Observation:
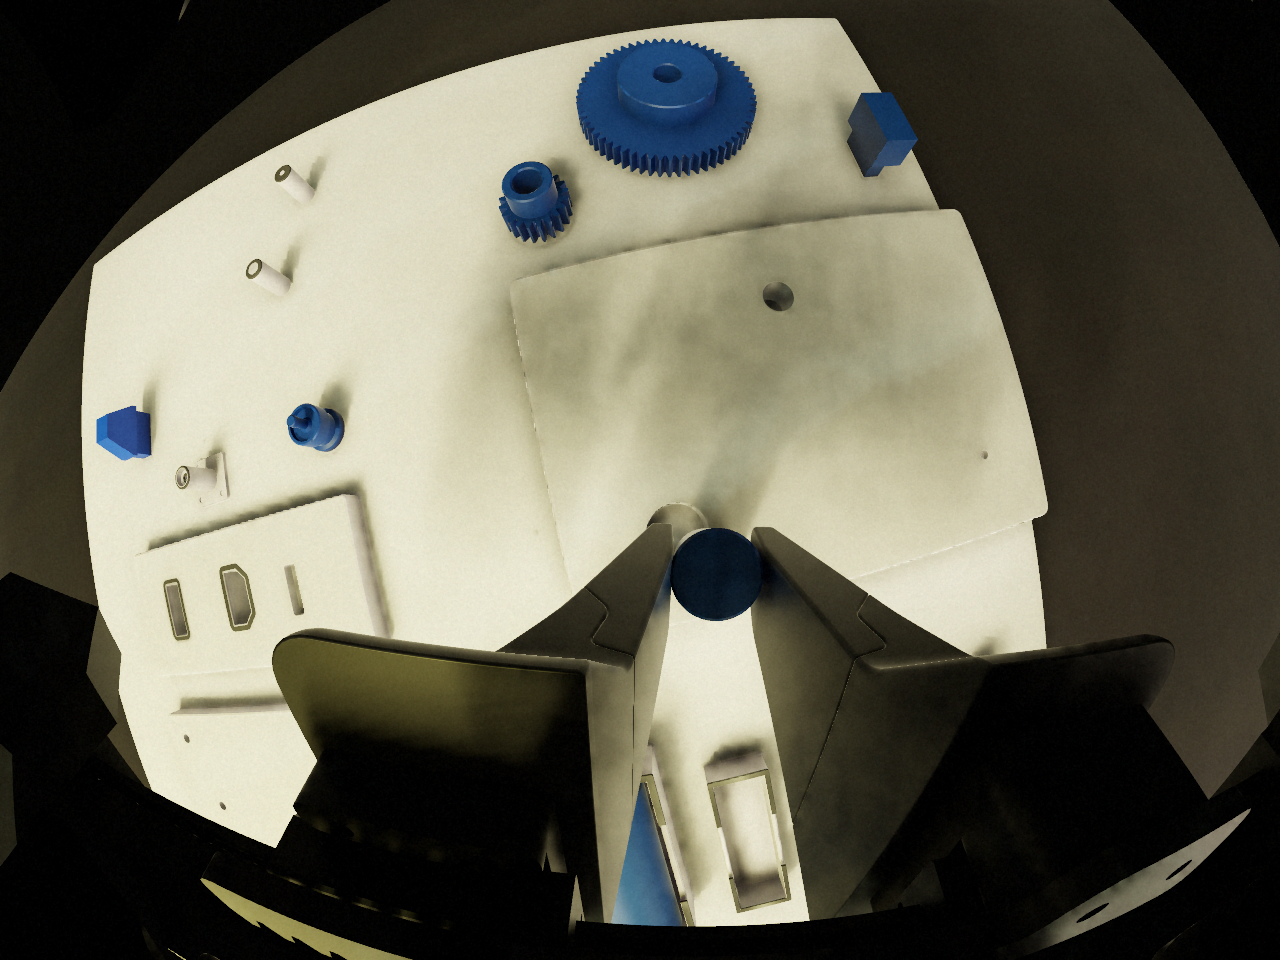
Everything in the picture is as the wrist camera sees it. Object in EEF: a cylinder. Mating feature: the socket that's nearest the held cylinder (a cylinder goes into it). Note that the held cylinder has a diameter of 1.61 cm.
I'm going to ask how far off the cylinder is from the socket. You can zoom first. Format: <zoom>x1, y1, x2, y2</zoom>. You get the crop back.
<zoom>610, 470, 780, 640</zoom>
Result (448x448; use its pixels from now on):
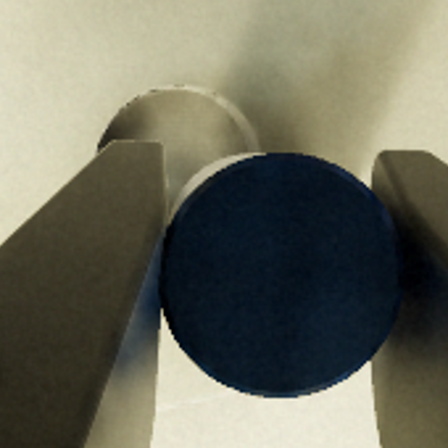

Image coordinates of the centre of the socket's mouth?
(178, 170)

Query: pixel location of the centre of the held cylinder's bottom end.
(249, 235)

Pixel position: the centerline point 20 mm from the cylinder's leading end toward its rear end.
(259, 248)

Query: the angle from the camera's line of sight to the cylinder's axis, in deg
4.0

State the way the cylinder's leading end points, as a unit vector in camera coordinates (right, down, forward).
[0.07, 0.09, 0.99]

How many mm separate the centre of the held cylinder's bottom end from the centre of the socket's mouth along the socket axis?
Unclear when looking along the axis: probably 0 to 8 mm. A side view would settle it.

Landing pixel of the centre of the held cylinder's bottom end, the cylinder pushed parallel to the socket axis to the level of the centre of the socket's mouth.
(246, 233)

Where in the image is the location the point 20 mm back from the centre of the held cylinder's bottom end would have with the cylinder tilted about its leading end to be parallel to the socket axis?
(272, 256)

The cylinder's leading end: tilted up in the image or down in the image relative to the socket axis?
Down

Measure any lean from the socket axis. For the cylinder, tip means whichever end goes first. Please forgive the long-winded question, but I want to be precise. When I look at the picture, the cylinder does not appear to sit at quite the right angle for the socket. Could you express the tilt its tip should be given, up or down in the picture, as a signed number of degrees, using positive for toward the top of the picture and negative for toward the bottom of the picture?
+1.9°

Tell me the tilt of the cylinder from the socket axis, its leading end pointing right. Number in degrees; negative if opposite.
+3.0

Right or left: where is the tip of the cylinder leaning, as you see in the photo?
right

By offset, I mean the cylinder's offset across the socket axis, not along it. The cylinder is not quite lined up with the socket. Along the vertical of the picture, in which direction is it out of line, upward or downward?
Downward

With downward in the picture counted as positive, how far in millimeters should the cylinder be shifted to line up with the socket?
-6.3 mm

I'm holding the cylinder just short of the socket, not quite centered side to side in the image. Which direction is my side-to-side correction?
Leftward.

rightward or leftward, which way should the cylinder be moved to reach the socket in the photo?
leftward

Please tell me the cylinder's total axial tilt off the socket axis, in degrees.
3.6
